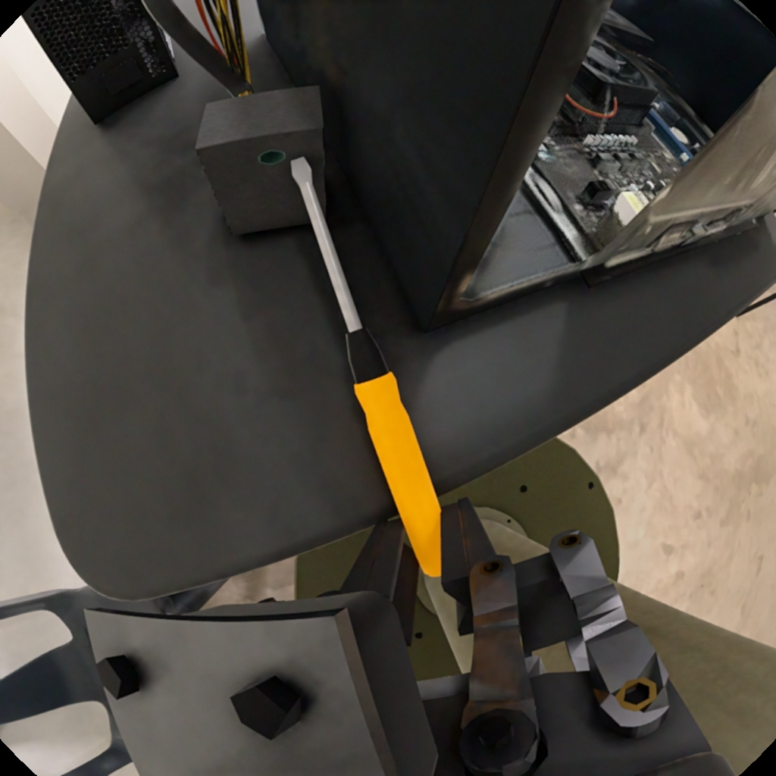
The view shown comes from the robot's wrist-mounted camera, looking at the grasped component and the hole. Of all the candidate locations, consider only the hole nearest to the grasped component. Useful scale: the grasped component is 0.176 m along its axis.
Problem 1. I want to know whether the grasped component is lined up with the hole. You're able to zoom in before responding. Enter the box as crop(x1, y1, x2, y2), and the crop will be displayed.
crop(230, 120, 370, 260)
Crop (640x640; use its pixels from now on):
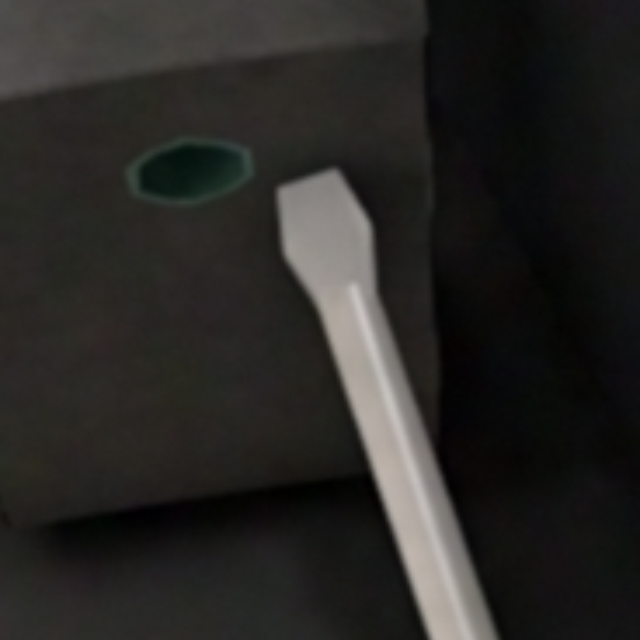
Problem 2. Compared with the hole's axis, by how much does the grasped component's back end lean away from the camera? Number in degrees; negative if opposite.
14
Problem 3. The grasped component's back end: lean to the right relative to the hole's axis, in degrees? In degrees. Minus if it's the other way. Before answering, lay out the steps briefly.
Leading end at (307, 181)
30 mm back along its center line: (406, 469)
If it were straight, that would be at (321, 437)
The difference has a component of 88.9 px to the right
At about 12.8 px/mm, that's 88.9 / 12.8 = 6.9 mm
Its back end leans asin(6.9 / 30) = 13° that way, so its leading end points to the left
Answer: 13
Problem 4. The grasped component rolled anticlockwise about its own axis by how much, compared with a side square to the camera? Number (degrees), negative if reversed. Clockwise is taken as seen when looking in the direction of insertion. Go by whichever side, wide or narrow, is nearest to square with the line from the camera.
0
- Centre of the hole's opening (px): (189, 171)
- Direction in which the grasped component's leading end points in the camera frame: [-0.33, -0.94, -0.12]
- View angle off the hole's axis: 42°
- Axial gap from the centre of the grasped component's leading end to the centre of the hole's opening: 2.3 mm
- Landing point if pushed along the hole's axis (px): (306, 164)
